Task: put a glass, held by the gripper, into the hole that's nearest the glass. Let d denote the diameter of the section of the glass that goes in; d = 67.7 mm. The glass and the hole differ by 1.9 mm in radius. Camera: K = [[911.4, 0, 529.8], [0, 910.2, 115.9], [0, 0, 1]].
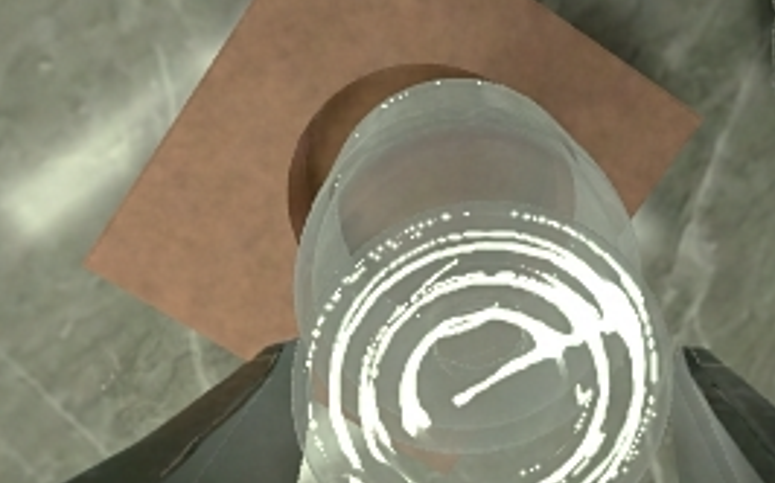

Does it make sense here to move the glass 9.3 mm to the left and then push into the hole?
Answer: No. Swing the glass's tail end 2 degrees further from the camera, pivoting on its leading end. Then make that move, and guide it straight in.
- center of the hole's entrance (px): (423, 196)
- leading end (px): (458, 204)
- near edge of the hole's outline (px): (433, 63)
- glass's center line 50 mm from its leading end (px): (467, 259)
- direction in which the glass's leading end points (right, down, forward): [-0.11, -0.14, 0.98]

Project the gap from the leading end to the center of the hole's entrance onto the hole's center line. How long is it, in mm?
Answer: Hard to tell at this size: roughly 0 to 7 mm. A closer look would help.
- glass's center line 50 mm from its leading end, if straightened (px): (458, 268)
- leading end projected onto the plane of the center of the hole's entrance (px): (458, 202)
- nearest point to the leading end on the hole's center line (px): (423, 198)
